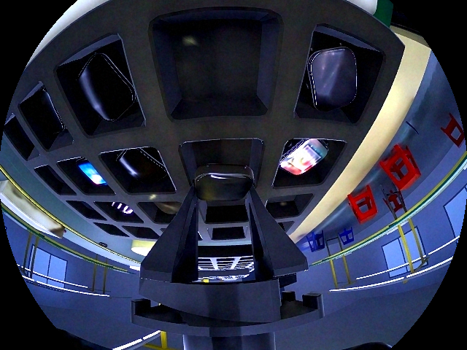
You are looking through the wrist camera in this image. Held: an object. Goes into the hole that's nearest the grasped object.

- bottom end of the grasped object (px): (222, 177)
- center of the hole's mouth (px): (222, 170)
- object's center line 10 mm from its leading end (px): (222, 189)
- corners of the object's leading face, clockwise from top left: (198, 161), (252, 163), (239, 188), (198, 188)
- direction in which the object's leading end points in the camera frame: [-0.06, -0.88, 0.47]
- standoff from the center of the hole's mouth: 7 mm
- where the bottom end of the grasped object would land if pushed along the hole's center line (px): (221, 170)
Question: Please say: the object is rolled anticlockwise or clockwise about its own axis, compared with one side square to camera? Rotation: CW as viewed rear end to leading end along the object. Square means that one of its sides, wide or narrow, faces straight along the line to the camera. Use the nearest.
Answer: clockwise
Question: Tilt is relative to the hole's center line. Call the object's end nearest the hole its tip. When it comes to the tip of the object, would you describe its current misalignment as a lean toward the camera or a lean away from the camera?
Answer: Toward
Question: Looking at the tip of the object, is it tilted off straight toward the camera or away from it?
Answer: Toward
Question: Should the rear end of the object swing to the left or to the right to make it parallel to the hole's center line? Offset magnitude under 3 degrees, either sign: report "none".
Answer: none
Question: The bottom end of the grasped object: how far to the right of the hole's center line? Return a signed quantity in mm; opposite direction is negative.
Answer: -1
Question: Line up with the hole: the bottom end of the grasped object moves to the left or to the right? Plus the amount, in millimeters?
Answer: 1 mm right
